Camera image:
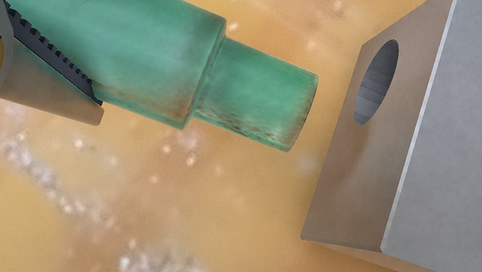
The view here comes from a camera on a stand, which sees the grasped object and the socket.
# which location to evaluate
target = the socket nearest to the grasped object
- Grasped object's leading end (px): [302, 114]
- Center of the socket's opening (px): [375, 82]
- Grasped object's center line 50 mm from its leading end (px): [91, 31]
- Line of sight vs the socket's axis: 73°
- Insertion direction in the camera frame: [0.90, 0.35, 0.28]
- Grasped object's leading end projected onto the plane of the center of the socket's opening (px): [363, 138]
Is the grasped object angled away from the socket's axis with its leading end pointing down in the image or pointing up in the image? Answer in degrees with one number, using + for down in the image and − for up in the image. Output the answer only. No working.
-1
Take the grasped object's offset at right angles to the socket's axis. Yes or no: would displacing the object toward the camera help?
No
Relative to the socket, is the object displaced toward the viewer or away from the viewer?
Toward the viewer
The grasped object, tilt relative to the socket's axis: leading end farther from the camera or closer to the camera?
Closer
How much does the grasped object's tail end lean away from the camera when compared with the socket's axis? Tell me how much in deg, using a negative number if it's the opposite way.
+4
